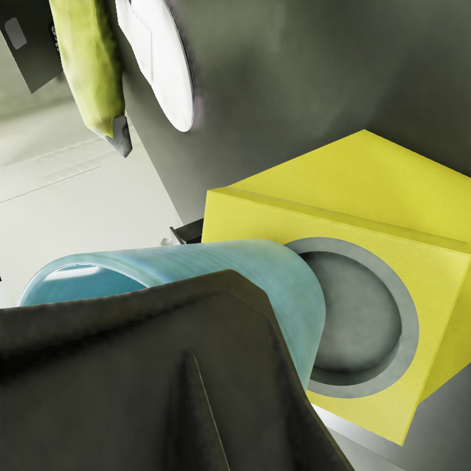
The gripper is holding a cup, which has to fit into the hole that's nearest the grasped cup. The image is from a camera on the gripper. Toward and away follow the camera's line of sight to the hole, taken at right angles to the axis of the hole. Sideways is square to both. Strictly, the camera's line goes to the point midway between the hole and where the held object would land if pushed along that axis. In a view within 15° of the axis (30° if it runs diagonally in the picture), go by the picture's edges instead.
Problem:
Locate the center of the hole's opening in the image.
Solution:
(323, 320)
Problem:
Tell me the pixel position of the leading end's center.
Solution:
(262, 300)
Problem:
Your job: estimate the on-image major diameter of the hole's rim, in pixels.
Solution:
151 px
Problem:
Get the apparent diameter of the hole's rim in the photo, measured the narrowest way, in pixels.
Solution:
126 px
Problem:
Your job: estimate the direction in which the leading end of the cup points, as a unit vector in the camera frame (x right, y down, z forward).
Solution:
[0.48, -0.18, 0.86]
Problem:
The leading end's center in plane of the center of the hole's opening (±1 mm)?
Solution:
no
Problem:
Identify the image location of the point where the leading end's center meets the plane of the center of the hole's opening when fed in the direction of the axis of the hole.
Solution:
(266, 296)
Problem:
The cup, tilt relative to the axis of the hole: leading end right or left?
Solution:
right
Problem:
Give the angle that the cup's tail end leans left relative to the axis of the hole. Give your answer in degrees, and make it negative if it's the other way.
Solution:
1.7
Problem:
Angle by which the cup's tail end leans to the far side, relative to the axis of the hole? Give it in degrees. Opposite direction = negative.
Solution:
-0.8
